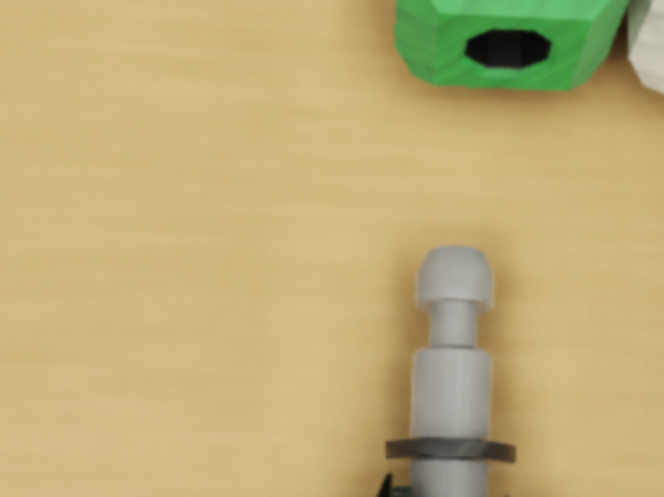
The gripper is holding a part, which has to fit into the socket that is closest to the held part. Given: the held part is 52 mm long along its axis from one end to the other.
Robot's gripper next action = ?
Move the part 6.1 mm right and 4.5 mm towards the camera. Then slide it straight in.
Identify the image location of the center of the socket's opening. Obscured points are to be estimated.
[507, 52]
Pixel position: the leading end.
[455, 253]
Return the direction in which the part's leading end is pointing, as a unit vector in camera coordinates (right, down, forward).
[0.03, -0.99, 0.15]
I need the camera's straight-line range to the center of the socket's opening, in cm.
15.3 cm
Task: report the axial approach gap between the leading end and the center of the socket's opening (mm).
25.1
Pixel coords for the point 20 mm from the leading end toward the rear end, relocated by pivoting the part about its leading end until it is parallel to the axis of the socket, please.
[451, 407]
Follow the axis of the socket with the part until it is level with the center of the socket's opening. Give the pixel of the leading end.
[460, 68]
